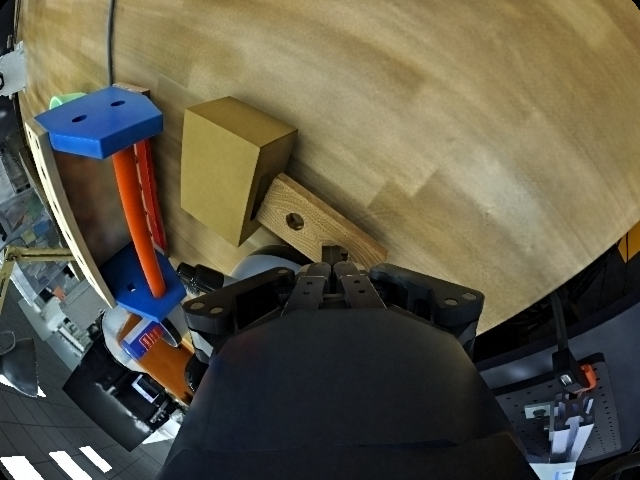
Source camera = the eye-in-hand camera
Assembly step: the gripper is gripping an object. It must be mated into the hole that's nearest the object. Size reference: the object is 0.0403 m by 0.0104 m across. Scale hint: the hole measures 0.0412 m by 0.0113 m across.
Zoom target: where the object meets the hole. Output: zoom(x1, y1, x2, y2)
zoom(220, 110, 420, 310)
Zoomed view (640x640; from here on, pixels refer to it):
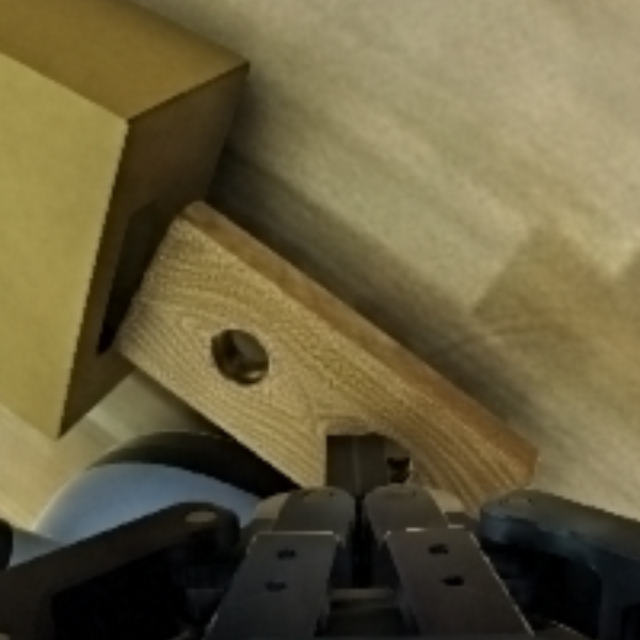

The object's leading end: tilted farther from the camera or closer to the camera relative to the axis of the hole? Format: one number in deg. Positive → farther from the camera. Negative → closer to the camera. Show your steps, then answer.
If it were straight, the object would be seen about 71° from end-on
It's seen about 78° from end-on
Its back end leans 78 - 71 = 7° farther from the camera, so its leading end points closer to the camera
=> -7

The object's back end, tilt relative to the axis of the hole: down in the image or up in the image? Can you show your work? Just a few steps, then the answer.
Leading end at (150, 274)
50 mm back along its center line: (338, 411)
If it were straight, that would be at (347, 397)
The difference has a component of 16.0 px down in the image
At about 4.77 px/mm, that's 16.0 / 4.77 = 3.4 mm
Its back end leans asin(3.4 / 50) = 4° that way, so its leading end points up in the image
=> down

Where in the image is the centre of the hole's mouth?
(125, 281)

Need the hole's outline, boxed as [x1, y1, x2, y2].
[93, 193, 162, 361]

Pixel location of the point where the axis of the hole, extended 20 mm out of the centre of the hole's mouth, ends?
(202, 329)

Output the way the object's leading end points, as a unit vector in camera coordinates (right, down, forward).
[-0.81, -0.59, -0.05]

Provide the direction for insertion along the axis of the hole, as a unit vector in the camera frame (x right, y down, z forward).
[-0.84, -0.53, 0.08]

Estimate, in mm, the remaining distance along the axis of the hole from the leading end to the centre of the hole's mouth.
2.8 mm

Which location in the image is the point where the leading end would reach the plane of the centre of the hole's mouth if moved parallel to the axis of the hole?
(140, 267)

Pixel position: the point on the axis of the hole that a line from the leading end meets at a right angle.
(136, 287)
